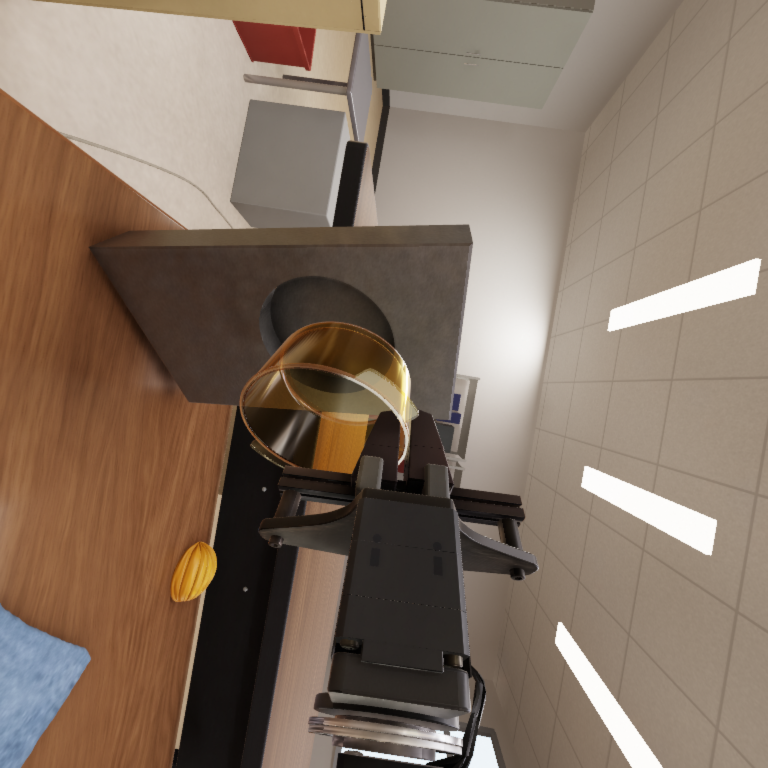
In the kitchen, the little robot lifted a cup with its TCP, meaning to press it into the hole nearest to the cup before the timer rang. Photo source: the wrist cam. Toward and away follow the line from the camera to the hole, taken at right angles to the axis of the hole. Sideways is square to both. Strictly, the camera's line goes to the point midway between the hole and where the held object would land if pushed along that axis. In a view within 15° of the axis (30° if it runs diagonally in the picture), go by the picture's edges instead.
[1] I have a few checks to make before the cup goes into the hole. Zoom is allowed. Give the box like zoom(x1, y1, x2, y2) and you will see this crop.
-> zoom(210, 220, 500, 510)
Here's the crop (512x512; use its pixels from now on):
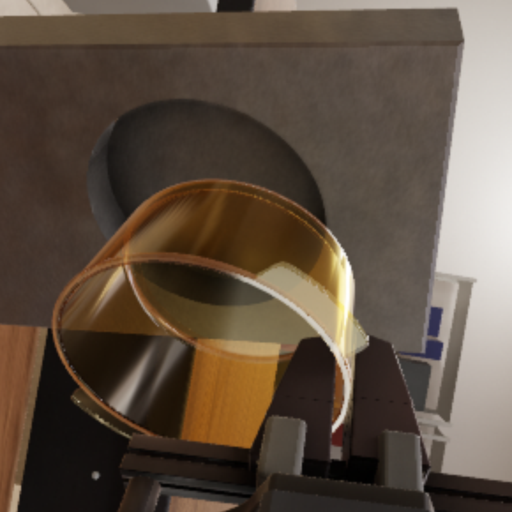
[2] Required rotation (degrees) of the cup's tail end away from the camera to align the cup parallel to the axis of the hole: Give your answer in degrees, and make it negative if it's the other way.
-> -1
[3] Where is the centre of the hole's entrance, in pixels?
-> (205, 217)
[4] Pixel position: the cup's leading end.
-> (237, 280)
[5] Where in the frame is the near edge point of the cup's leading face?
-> (280, 193)
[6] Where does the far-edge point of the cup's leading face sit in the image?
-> (205, 346)
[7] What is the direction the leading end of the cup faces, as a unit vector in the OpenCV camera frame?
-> [0.17, -0.66, 0.73]
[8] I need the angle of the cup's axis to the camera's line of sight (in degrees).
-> 45°
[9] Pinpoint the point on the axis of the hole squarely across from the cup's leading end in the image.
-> (185, 257)
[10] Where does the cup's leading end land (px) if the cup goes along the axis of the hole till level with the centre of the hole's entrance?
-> (253, 238)
